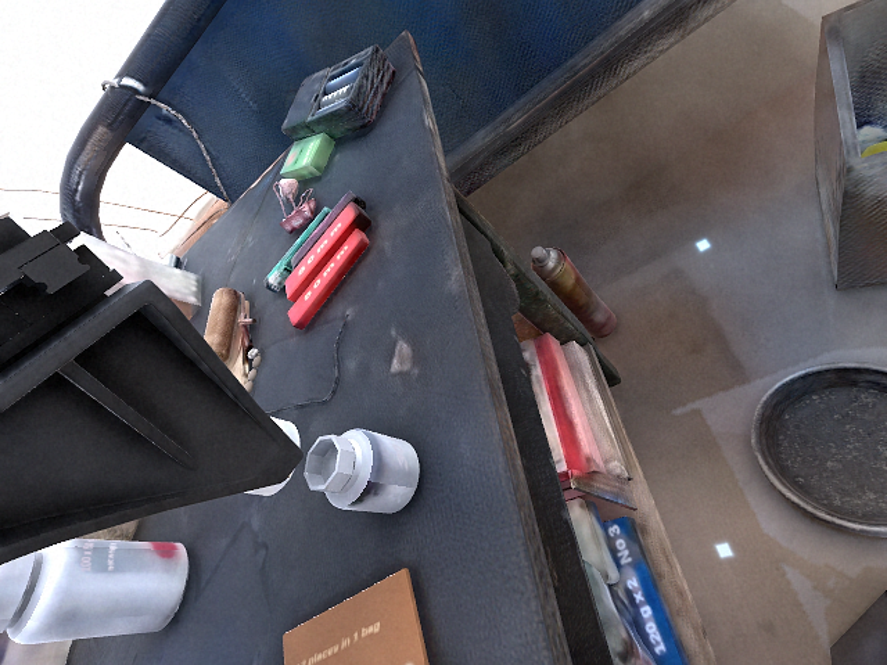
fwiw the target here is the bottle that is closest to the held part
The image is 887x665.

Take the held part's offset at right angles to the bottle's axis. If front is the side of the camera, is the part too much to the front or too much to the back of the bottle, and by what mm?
Too much to the back, 7.7 mm.

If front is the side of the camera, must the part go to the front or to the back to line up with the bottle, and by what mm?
To the front, 7.7 mm.

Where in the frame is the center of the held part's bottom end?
[280, 458]

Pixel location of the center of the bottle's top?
[321, 461]

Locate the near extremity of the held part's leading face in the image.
[300, 462]

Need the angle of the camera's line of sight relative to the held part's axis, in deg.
59

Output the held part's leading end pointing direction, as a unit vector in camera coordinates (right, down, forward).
[0.61, 0.38, 0.69]

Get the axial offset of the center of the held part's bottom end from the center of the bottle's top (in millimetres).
13.3

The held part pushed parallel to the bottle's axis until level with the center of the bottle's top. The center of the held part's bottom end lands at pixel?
[309, 463]
